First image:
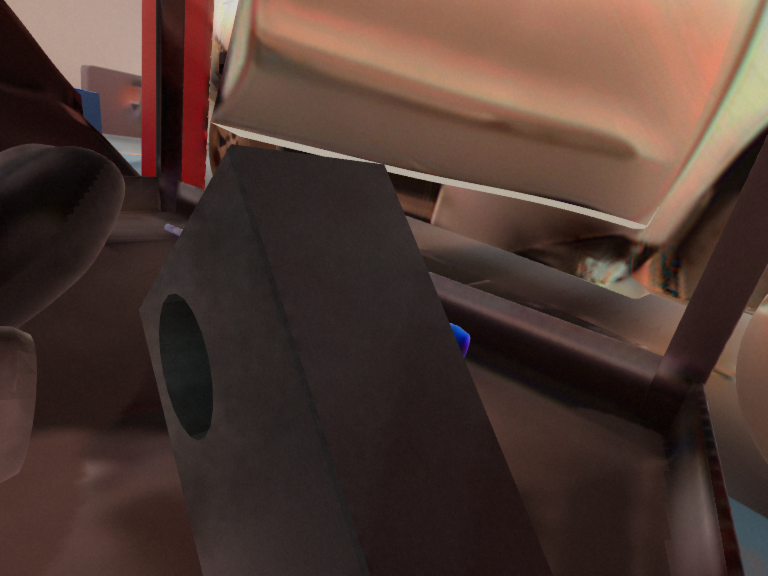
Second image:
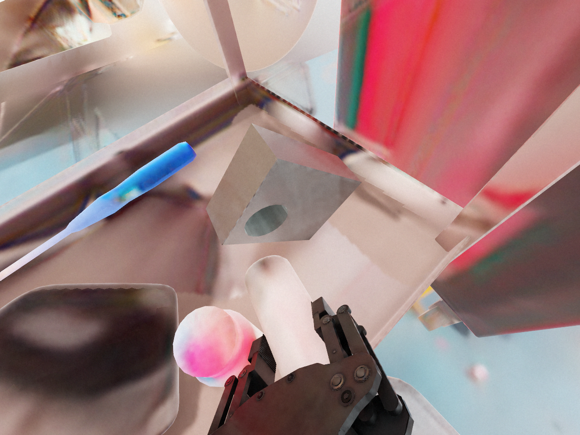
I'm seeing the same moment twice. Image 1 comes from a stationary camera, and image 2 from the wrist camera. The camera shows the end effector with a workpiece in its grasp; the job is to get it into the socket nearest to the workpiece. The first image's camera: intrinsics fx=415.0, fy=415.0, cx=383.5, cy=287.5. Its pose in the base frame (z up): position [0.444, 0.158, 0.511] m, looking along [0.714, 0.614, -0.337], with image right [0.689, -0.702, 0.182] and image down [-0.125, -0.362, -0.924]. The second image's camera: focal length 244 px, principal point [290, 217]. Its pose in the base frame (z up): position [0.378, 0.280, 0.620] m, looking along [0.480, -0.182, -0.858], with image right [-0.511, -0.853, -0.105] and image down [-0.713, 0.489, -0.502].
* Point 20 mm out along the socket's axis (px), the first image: [97, 385]
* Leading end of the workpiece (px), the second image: [266, 270]
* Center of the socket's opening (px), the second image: [266, 221]
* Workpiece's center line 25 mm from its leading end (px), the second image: [278, 295]
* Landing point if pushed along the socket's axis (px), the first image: [159, 370]
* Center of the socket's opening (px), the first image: [182, 366]

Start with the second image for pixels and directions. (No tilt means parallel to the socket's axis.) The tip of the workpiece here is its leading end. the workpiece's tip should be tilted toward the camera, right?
yes

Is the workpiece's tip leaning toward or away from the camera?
It's leaning away from the camera.
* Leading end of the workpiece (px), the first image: [20, 402]

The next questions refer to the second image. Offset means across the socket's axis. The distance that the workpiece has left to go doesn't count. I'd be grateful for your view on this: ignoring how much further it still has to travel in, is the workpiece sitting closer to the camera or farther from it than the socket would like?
farther

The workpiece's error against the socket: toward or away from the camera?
Away
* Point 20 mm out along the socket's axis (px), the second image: [277, 239]
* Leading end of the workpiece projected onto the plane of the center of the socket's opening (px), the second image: [249, 238]
